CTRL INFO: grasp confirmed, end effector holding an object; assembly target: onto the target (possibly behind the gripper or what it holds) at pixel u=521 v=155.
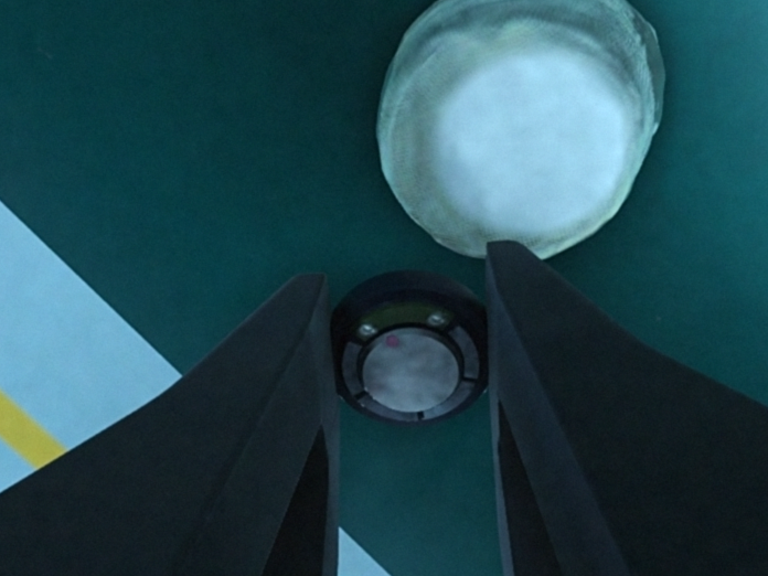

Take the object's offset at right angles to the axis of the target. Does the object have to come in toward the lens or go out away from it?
in
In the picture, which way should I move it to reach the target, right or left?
right
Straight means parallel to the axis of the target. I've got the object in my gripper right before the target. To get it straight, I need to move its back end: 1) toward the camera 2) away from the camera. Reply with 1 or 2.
1
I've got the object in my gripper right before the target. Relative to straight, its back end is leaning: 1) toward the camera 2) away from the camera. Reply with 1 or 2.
2
